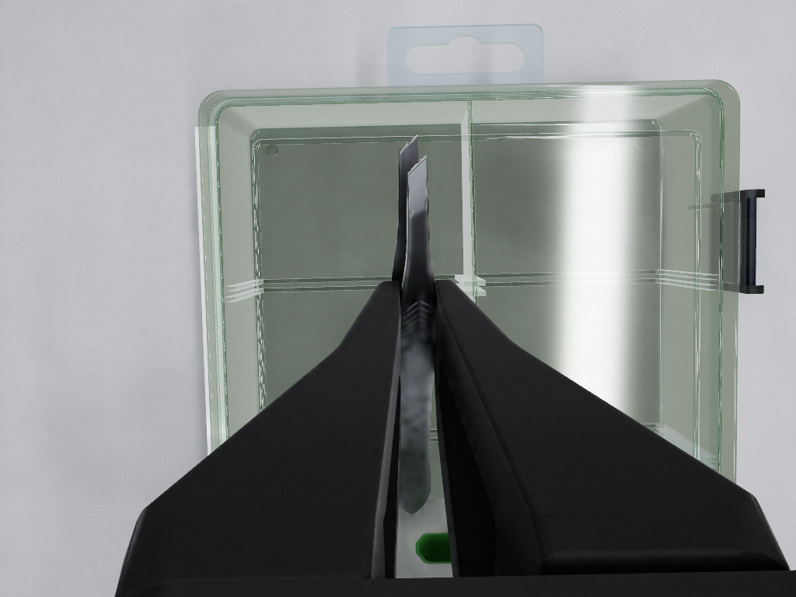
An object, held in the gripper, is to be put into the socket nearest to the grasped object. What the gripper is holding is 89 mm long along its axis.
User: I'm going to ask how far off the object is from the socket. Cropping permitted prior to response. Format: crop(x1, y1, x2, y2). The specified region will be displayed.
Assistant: crop(300, 387, 510, 597)
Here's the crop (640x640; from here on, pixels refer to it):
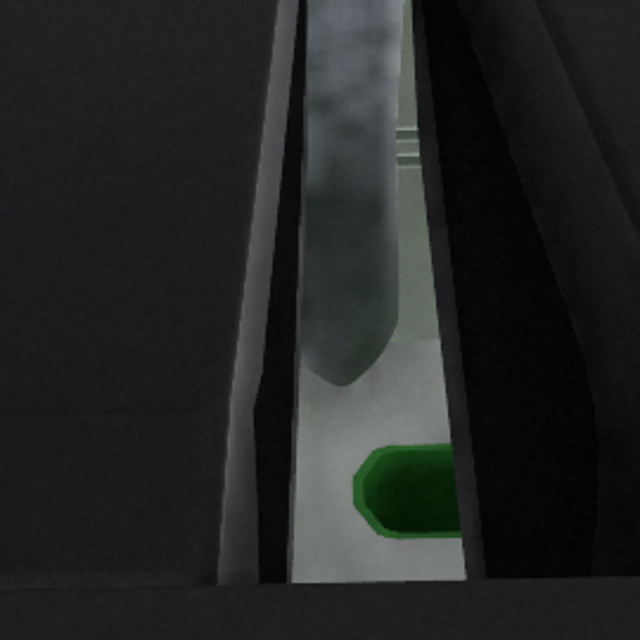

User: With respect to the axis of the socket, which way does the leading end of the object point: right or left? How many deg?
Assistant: 0.0°

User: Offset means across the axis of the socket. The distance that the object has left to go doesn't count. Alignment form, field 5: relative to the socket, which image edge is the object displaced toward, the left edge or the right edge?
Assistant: Left edge

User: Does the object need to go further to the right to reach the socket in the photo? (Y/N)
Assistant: Y

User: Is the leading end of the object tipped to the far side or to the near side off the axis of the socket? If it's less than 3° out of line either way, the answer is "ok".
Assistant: far side

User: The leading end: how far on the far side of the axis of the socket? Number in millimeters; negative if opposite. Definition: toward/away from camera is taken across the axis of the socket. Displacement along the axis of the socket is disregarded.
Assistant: 5

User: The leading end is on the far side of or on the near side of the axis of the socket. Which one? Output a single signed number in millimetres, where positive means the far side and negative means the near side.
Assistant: 5
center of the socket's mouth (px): (438, 490)
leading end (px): (342, 376)
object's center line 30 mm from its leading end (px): (341, 97)
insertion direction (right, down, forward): [0.01, 0.81, 0.59]
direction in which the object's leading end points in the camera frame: [0.01, 0.76, 0.65]
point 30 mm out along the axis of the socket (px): (449, 193)
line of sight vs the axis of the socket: 36.3°

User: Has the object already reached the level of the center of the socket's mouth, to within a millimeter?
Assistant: no
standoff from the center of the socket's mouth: 6 mm
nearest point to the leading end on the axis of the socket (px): (440, 440)
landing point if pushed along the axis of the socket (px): (342, 426)
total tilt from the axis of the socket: 4.6°
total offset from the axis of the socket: 9 mm
